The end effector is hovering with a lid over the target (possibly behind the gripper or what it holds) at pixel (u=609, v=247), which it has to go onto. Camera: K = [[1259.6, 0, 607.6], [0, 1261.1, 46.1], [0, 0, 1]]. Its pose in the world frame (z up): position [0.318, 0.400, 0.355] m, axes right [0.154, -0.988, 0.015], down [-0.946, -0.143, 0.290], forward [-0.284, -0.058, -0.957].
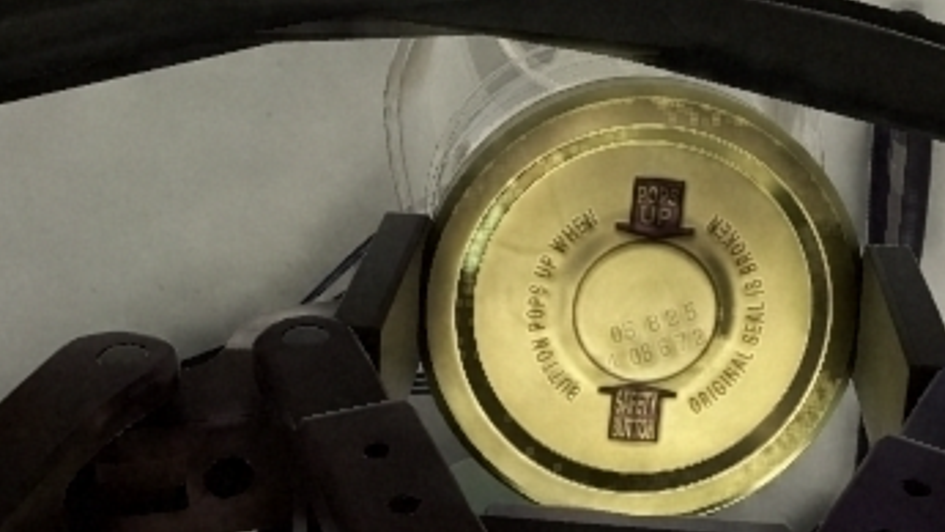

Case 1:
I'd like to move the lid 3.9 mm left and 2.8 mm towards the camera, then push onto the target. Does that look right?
Not yet. Swing the lid's tail end 5° left and 11° away from the camera, pivoting on its leading end. Then make that move, and slide it straight on.

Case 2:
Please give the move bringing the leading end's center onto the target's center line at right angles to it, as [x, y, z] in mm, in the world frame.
[1.9, 4.4, 0.0]

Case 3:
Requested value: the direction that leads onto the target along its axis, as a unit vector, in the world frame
[0.00, 0.00, -1.00]
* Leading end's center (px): [637, 291]
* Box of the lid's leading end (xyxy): [418, 75, 850, 499]
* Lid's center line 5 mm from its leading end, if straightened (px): [638, 307]
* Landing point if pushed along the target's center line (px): [635, 261]
